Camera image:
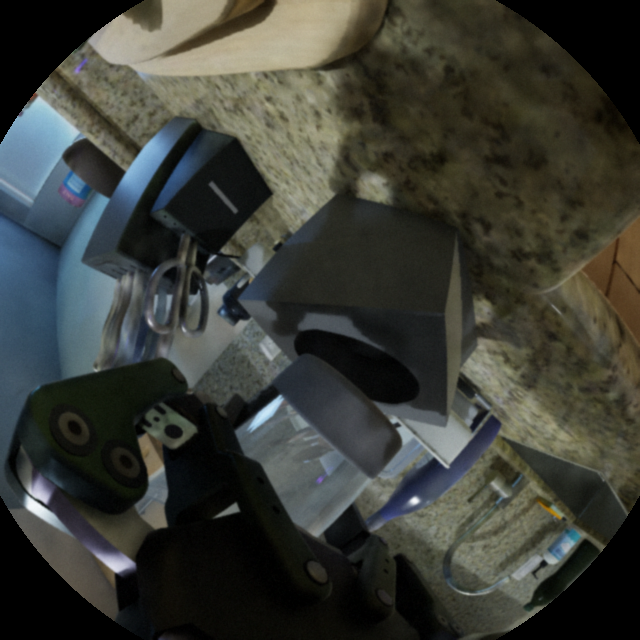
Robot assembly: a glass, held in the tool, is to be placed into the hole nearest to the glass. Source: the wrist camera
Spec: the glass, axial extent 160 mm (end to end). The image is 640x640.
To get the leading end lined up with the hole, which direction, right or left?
left
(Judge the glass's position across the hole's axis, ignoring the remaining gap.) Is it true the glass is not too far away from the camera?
Yes
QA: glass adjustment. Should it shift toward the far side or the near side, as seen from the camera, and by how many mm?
Far side, 5.5 mm
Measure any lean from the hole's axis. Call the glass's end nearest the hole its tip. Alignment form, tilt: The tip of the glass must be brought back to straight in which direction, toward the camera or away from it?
The tip must be brought back 7.2° away from the camera.
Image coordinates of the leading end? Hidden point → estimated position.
[353, 399]
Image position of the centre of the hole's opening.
[353, 373]
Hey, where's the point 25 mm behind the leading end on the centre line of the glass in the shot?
[320, 432]
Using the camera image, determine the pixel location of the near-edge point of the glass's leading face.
[357, 385]
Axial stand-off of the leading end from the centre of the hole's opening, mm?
16.6 mm
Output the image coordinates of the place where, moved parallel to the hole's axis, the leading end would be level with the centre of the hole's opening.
[364, 373]
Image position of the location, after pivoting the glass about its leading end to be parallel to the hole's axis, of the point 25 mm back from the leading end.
[333, 441]
